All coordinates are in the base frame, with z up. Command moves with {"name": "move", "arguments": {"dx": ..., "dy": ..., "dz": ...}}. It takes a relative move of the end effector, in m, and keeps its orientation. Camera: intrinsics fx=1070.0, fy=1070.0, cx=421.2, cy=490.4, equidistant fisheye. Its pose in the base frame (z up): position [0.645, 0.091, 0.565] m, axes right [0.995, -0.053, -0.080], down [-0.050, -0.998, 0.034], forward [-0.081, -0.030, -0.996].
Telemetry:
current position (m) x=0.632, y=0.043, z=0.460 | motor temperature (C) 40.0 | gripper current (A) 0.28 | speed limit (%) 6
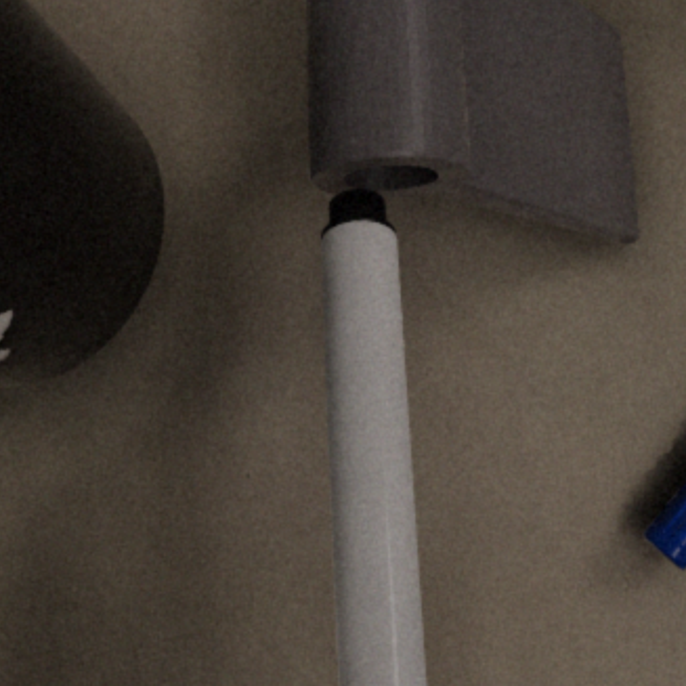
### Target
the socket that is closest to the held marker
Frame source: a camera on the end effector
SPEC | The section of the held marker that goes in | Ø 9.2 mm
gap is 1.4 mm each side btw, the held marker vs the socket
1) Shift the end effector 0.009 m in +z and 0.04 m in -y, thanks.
{"name": "move", "arguments": {"dx": 0.000, "dy": -0.040, "dz": 0.009}}
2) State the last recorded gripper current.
0.28 A
